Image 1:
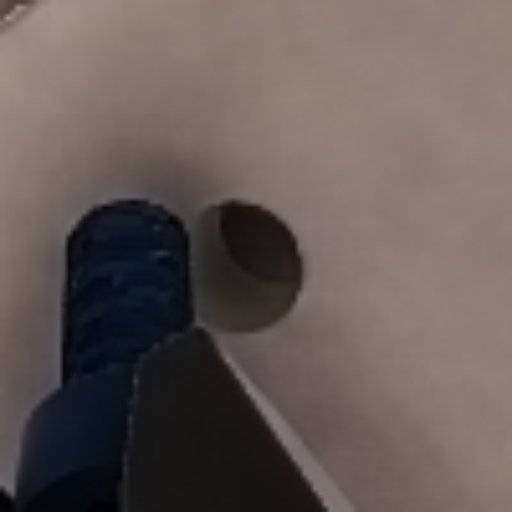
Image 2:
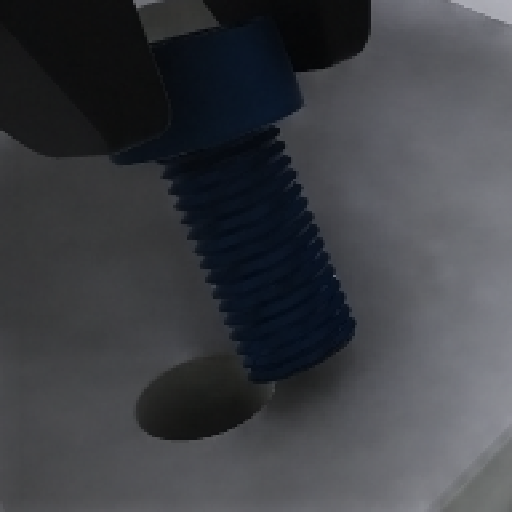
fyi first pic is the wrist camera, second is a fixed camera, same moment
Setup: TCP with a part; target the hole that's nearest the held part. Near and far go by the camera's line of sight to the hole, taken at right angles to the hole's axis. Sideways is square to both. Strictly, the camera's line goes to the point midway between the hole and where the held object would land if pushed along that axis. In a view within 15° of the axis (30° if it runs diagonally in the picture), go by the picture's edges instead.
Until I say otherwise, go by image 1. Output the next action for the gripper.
Tilt the part's back end 15° left and 23° toward the top of the picture, pivoting on its leading end. Move the part 6.6 mm right and 1.8 mm toward the bottom of the picture. Then slide it straight in.
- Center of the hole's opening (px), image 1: (236, 268)
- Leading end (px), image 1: (128, 246)
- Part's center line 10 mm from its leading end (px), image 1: (128, 341)
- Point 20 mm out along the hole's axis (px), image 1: (156, 347)
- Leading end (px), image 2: (305, 353)
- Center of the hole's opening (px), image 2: (207, 393)
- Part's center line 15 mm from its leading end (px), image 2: (238, 191)
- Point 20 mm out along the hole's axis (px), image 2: (198, 190)
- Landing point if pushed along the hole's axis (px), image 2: (305, 384)
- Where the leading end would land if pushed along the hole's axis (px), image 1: (142, 235)
